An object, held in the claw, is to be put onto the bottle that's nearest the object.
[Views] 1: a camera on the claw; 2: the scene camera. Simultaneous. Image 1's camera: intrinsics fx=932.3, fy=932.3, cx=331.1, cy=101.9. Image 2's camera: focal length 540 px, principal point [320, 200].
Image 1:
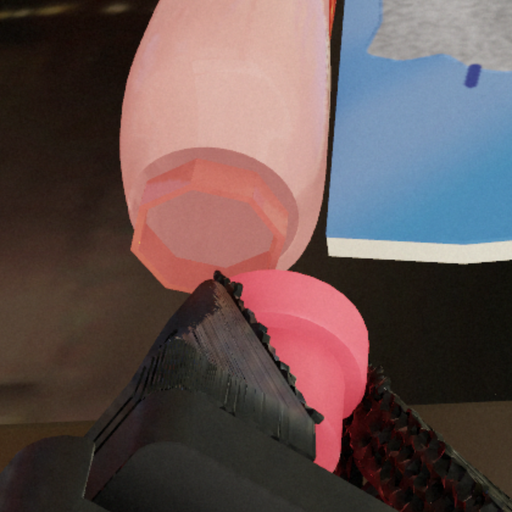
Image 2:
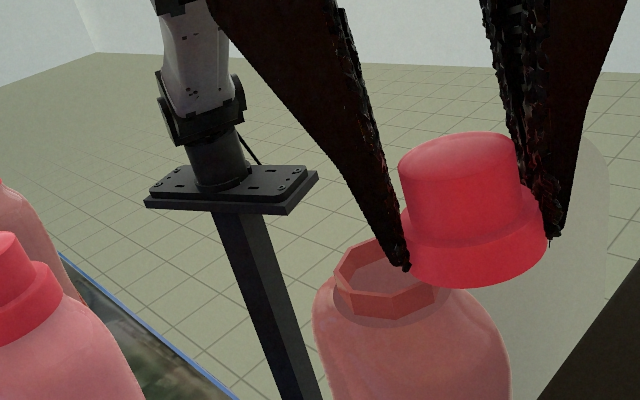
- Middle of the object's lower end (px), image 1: [278, 340]
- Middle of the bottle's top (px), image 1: [206, 245]
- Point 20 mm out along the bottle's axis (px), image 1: [189, 323]
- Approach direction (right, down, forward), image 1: [0.05, -0.57, 0.82]
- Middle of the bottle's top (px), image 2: [386, 262]
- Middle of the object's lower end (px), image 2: [472, 245]
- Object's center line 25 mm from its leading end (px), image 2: [454, 159]
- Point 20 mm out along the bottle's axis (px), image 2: [373, 202]
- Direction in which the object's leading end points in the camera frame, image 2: [0.29, 0.87, 0.40]
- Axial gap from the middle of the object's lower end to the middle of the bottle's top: 5.9 mm
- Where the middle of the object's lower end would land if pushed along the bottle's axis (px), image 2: [474, 263]
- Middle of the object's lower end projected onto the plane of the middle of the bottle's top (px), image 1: [280, 318]
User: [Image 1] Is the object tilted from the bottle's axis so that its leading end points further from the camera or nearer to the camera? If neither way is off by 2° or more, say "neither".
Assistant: Further
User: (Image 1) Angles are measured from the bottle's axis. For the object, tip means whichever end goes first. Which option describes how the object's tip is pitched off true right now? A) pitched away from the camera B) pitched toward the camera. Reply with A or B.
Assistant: A
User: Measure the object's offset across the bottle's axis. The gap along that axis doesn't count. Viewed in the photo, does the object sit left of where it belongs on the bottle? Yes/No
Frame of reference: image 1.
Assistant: No
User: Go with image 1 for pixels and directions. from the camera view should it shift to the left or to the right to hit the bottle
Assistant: to the left
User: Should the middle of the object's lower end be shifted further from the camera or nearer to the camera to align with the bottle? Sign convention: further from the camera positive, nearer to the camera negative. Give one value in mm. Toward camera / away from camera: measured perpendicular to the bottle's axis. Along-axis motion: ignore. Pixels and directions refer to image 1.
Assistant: -17.1
